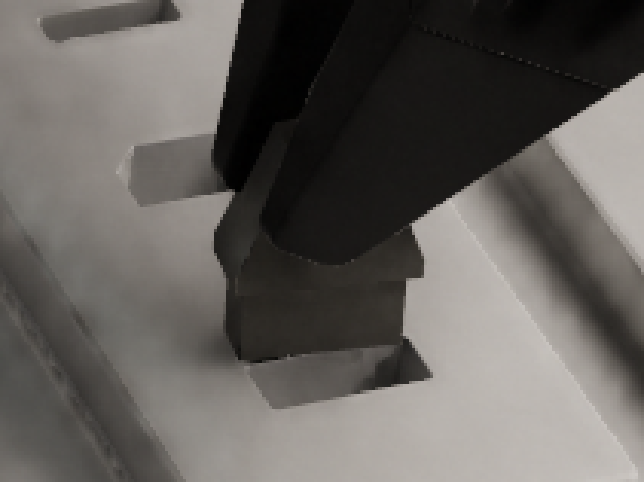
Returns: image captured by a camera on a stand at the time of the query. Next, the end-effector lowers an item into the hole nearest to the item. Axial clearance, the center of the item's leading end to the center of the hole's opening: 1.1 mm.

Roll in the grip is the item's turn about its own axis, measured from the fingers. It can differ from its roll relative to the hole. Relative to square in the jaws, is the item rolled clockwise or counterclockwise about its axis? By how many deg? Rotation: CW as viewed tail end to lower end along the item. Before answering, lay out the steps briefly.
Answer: Across its lower end, its midline runs from [231, 344] to [393, 327]
Square in the fingers, that would run from [235, 351] to [389, 320]
So it's rolled about 9° clockwise
Final answer: Clockwise, 9°

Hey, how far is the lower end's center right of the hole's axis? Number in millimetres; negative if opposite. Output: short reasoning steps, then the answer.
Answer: Lower end at [312, 335], hole at [339, 371]
Gap along the axis ≈ 1.1 mm
Pushed straight in, it lands at [311, 343]
Its miss has a component of 32.8 px left
Scale that way ≈ 9.18 px/mm
Offset = 32.8 / 9.18 = 3.6 mm
Final answer: -3.6

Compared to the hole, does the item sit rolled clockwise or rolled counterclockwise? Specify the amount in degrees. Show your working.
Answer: Across its lower end, its midline runs from [231, 344] to [393, 327]
Matched to the hole, that would run from [236, 352] to [388, 319]
So it's rolled about 10° clockwise
Final answer: Clockwise, 10°

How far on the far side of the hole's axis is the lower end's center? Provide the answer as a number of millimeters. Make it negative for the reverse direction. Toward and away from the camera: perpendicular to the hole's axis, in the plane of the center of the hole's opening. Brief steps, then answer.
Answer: Lower end at [312, 335], hole at [339, 371]
Gap along the axis ≈ 1.1 mm
Pushed straight in, it lands at [311, 343]
Its miss has a component of 22.9 px farther from the camera
Scale that way ≈ 5.84 px/mm
Offset = 22.9 / 5.84 = 3.9 mm
Final answer: 3.9

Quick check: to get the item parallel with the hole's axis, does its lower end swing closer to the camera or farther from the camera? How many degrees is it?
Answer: Farther, 5°

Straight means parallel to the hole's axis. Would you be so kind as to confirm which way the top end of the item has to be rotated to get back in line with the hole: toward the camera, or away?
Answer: Toward

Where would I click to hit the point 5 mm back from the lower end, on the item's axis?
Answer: [315, 297]

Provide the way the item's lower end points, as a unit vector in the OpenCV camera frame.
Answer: [-0.09, 0.82, 0.57]

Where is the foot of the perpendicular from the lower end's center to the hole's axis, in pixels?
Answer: [341, 364]
